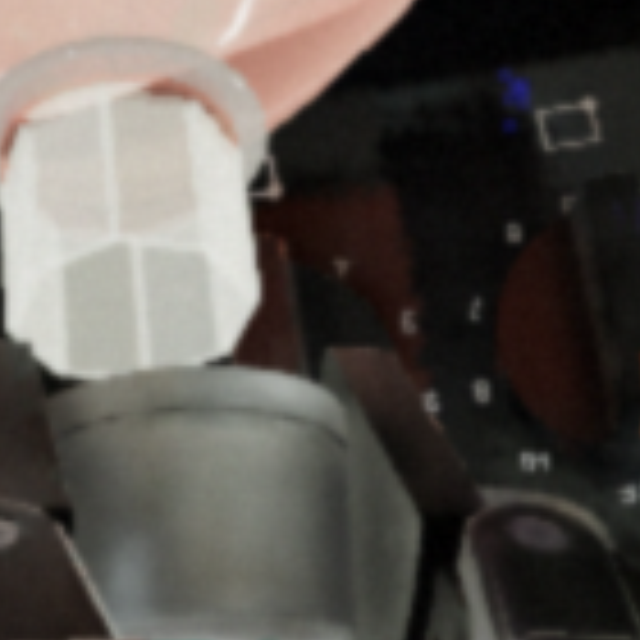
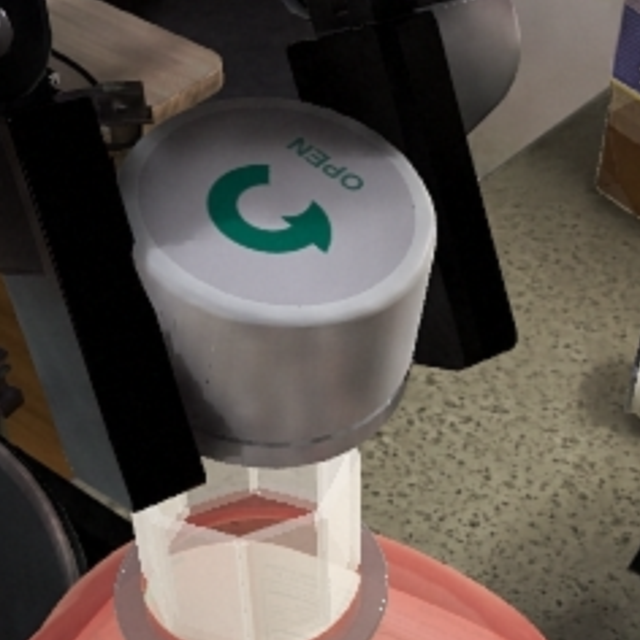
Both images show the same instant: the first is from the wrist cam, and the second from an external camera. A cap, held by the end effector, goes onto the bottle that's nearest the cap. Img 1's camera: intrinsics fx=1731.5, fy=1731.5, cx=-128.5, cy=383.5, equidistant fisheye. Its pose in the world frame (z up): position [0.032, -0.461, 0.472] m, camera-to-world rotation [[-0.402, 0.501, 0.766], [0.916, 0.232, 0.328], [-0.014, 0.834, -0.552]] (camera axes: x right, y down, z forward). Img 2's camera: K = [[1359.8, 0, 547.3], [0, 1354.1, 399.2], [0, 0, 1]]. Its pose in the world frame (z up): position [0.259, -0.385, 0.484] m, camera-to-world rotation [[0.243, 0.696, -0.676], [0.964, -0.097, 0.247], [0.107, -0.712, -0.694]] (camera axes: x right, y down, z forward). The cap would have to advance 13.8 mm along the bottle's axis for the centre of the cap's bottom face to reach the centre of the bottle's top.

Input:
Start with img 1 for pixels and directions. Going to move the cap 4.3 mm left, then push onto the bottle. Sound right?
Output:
Not yet. Tilt the cap's back end 11° closer to the camera, pivoting on its leading end. Then make that move, and slide it straight on.

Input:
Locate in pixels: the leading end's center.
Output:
(184, 423)

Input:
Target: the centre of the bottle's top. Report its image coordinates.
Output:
(130, 314)

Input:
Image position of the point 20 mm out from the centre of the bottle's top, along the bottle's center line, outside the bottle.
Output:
(145, 484)

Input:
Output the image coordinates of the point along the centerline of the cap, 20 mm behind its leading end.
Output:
(195, 623)

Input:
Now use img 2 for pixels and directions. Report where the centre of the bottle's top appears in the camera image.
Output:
(241, 457)

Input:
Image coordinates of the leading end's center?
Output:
(264, 348)

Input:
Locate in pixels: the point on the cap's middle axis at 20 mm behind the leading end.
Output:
(278, 222)

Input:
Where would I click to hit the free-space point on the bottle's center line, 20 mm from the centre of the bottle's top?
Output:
(231, 325)

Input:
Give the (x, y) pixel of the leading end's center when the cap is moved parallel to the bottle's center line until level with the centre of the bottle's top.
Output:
(268, 437)

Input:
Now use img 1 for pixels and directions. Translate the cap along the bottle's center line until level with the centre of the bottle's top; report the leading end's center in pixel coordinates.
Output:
(172, 308)

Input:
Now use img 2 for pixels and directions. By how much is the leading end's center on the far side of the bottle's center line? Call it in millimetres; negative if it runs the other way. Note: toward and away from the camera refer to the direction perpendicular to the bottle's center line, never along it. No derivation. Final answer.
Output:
2.9
